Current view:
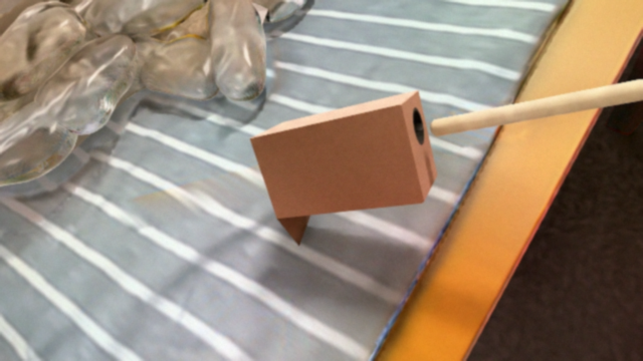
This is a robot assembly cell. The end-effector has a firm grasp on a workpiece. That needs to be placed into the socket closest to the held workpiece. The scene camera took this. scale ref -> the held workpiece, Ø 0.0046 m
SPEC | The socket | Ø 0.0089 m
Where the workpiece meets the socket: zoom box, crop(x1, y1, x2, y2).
crop(410, 60, 560, 210)
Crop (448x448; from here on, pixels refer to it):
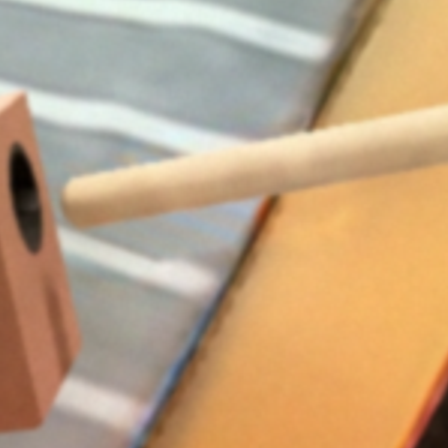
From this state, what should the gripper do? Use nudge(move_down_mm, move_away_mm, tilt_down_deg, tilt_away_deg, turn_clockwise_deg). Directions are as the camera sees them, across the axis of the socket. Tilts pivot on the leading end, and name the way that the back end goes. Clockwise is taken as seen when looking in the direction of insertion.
nudge(-1.3, -1.4, 0, 1, 0)
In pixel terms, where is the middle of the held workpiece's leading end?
(64, 206)
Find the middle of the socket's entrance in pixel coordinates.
(26, 198)
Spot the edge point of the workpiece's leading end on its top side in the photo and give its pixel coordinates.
(60, 181)
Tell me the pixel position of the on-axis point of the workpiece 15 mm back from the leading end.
(239, 173)
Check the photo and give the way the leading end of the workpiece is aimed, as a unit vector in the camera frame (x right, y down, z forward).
[-0.86, 0.12, 0.50]
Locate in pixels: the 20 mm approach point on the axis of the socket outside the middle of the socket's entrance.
(260, 152)
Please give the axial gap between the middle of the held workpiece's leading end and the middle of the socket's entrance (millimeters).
3
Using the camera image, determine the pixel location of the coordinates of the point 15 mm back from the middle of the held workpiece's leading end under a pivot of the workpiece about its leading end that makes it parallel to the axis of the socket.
(239, 172)
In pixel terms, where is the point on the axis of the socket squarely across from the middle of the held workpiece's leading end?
(58, 192)
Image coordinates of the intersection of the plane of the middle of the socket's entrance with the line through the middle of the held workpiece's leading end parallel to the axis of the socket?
(32, 212)
